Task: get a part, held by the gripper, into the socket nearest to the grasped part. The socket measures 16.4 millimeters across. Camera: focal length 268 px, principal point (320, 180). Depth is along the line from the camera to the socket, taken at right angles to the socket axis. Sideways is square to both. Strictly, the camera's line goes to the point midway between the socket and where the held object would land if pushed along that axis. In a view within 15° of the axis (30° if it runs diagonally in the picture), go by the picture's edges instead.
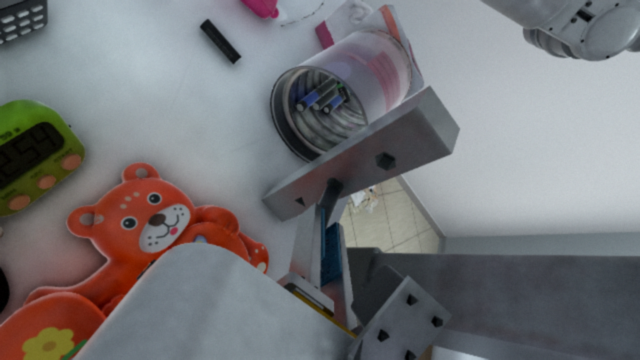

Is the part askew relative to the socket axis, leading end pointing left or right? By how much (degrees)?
9.4 degrees left

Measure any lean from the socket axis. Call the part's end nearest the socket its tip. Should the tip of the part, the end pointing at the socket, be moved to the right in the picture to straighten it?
Yes

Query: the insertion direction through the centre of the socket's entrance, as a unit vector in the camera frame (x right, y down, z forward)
[0.49, -0.60, 0.63]

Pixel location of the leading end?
(333, 189)

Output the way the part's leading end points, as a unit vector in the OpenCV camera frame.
[0.35, -0.69, 0.63]

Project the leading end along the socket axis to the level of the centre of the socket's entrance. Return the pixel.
(333, 189)

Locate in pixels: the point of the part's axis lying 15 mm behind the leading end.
(327, 202)

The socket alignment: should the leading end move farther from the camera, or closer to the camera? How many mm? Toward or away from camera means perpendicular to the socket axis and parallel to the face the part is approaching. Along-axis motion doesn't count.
6 mm closer

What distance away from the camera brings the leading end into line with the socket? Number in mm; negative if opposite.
-6
